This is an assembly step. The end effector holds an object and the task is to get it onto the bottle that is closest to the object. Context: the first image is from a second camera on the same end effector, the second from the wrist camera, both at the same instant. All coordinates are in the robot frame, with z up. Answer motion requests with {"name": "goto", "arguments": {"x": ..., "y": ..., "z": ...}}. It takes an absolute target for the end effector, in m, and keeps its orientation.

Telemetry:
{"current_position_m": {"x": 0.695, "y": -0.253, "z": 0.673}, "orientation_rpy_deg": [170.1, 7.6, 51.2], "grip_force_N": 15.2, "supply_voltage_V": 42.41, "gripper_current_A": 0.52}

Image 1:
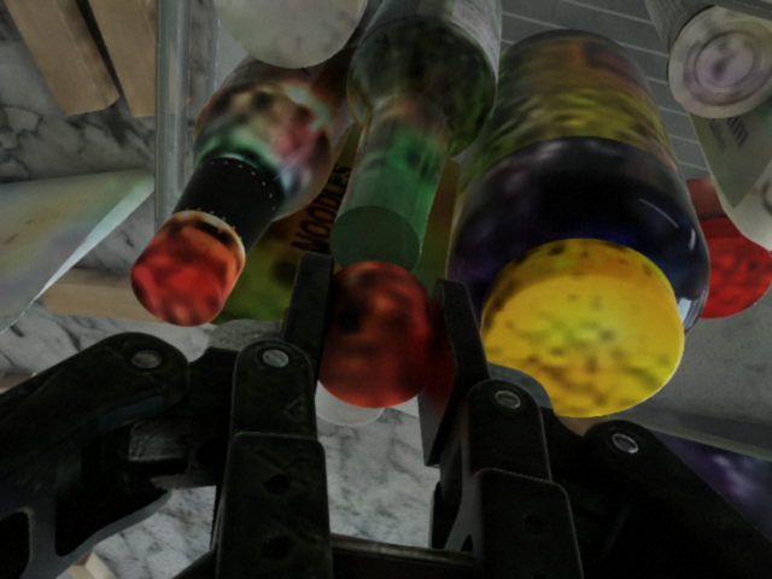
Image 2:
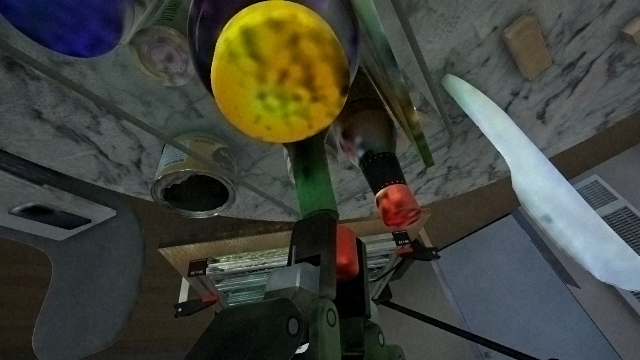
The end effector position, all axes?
{"x": 0.695, "y": -0.253, "z": 0.673}
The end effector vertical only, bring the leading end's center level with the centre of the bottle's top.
{"name": "goto", "arguments": {"x": 0.695, "y": -0.253, "z": 0.658}}
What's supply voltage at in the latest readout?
42.41 V
